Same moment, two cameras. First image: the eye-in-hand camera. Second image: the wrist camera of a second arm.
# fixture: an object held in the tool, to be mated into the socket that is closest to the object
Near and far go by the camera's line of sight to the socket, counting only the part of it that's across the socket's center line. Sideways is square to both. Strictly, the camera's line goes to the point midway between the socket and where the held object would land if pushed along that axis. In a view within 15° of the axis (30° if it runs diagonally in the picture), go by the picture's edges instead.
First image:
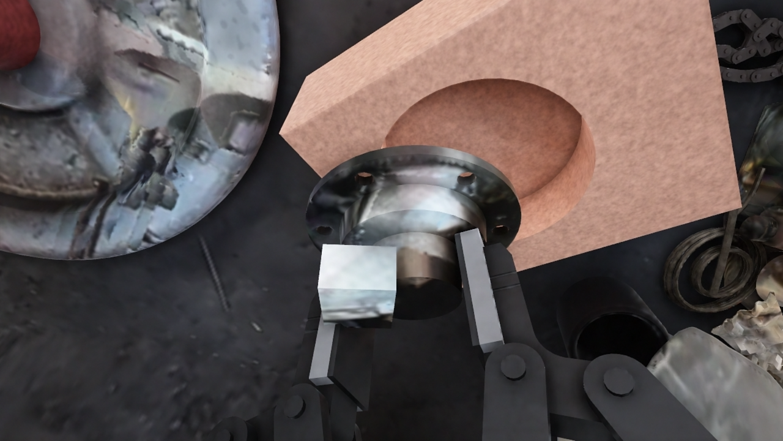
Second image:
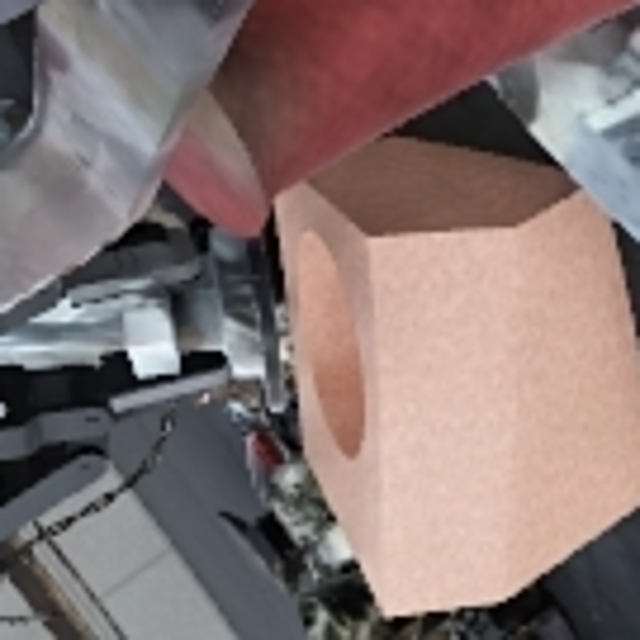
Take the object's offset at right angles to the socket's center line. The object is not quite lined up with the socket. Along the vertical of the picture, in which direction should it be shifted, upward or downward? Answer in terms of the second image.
Downward

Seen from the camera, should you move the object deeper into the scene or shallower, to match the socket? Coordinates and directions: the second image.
Deeper

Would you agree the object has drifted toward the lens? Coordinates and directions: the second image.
Yes

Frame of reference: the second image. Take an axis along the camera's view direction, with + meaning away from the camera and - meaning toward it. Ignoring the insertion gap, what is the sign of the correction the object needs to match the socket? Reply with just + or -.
+

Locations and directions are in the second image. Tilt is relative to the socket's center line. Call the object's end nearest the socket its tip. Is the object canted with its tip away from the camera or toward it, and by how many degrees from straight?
Tip toward the camera, 8°

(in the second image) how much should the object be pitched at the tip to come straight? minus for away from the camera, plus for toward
-8°

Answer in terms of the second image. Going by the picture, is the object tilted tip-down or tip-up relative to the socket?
tip-down

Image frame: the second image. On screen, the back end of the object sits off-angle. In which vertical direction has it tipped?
Up

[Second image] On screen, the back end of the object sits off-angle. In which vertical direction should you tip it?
Down
